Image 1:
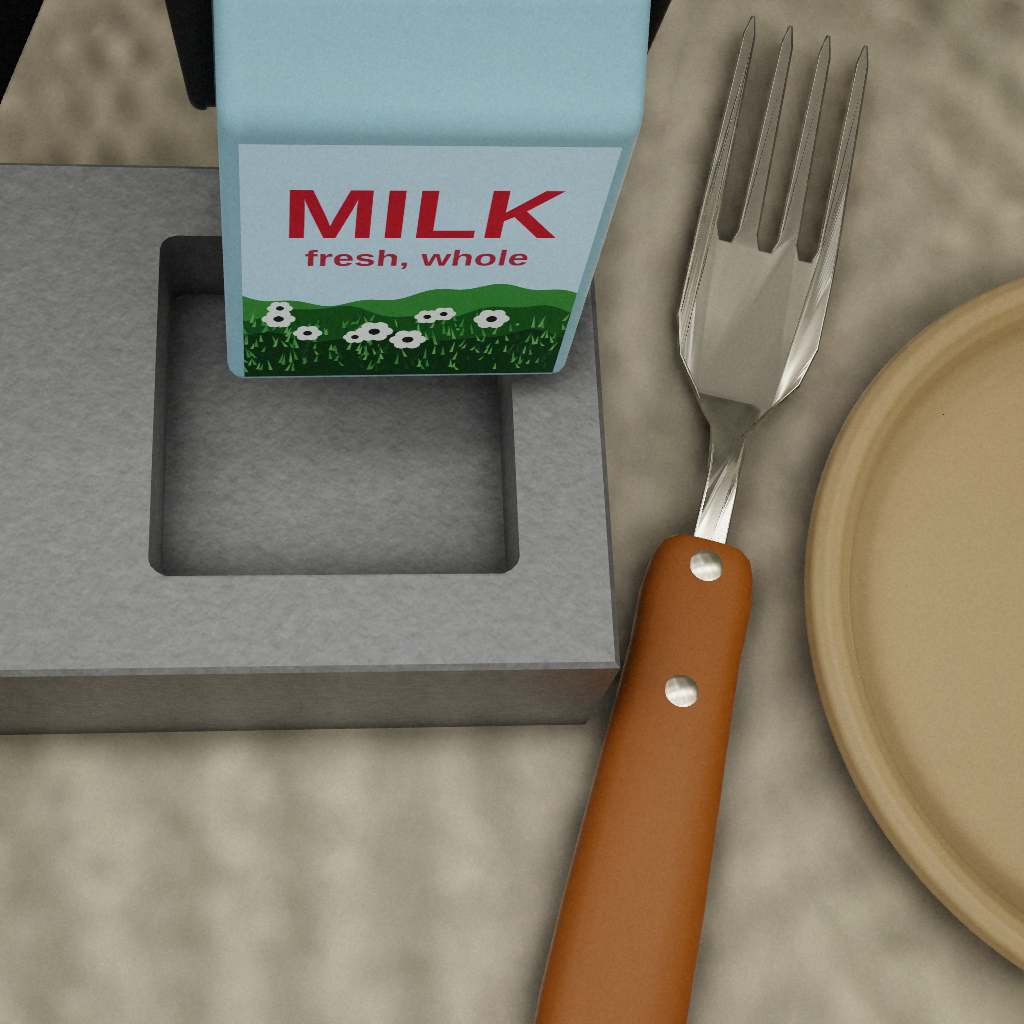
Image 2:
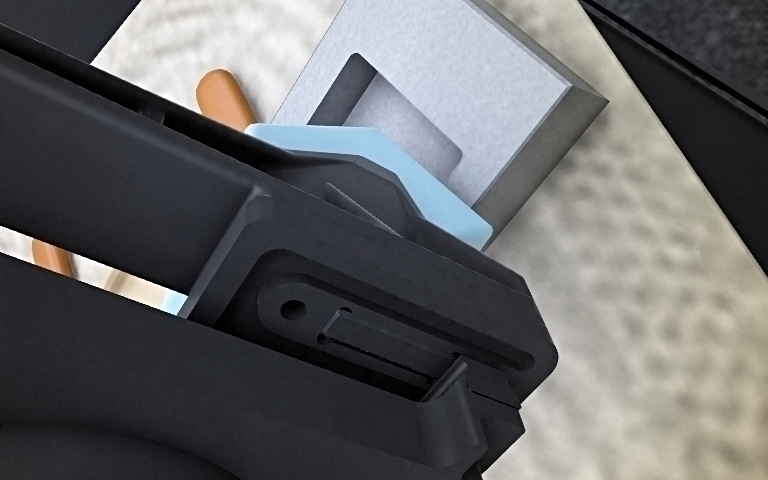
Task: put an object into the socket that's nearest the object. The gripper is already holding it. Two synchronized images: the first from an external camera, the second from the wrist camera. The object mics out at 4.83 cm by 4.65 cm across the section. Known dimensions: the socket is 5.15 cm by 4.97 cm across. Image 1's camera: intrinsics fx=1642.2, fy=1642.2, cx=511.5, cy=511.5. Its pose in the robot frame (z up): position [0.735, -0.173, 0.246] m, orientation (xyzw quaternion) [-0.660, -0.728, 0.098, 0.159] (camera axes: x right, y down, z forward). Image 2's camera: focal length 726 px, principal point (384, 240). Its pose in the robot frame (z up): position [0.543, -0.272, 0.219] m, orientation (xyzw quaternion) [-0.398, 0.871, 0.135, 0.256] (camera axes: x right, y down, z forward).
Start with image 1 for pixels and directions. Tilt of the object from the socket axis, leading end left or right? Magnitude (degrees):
1.8° left

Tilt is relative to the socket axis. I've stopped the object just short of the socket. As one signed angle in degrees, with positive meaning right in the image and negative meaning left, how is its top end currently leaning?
1.8°

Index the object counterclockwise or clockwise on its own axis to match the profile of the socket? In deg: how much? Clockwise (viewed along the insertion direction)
2.4° clockwise

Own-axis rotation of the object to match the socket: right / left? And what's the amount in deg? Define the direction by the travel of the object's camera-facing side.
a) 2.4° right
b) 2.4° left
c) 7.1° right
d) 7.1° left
b

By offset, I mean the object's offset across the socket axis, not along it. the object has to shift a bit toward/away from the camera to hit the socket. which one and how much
toward, 25.0 mm

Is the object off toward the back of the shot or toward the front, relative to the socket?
Toward the back

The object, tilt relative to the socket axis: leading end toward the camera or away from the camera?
toward

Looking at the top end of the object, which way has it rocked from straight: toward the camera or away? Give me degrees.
Away from the camera, 4.6°
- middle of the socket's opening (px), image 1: (335, 399)
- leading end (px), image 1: (388, 234)
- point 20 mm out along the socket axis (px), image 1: (335, 334)
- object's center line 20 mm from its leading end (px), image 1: (398, 147)
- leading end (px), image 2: (393, 237)
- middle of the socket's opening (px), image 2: (362, 164)
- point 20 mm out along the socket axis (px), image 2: (321, 160)
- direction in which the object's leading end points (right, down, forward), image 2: [0.52, -0.11, 0.85]
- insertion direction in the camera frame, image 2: [0.55, -0.03, 0.83]
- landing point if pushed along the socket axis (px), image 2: (398, 236)
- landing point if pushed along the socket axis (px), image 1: (388, 245)
